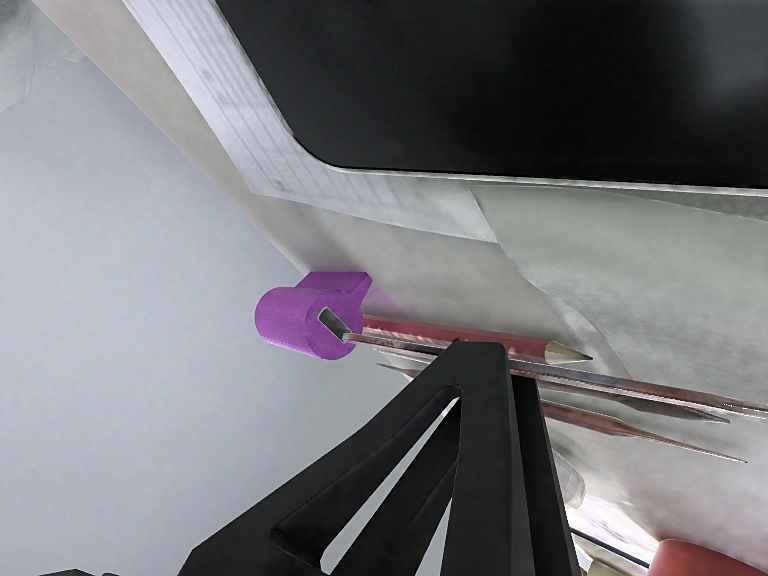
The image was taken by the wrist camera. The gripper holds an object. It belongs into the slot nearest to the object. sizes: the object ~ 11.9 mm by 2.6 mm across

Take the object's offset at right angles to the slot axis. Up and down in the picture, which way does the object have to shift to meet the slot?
Up

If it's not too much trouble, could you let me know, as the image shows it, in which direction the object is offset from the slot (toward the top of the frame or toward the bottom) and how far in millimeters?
Toward the bottom of the frame, 3.6 mm

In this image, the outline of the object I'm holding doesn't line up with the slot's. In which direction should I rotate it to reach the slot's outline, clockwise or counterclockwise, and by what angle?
Clockwise, 22°.

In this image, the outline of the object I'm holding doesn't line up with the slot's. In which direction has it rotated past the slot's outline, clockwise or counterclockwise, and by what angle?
Counterclockwise, 22°.

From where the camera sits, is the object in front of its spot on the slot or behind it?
behind

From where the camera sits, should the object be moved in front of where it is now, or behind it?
in front

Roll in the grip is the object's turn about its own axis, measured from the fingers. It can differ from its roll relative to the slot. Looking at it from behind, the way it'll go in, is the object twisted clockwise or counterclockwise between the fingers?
counterclockwise

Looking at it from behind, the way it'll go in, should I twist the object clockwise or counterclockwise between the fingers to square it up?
clockwise

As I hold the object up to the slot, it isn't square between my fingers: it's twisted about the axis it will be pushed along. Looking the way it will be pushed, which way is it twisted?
Counterclockwise

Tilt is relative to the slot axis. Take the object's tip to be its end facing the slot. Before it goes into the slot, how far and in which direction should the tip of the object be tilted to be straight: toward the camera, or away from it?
7° away from the camera

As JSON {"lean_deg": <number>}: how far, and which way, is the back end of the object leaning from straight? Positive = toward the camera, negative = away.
{"lean_deg": -7}
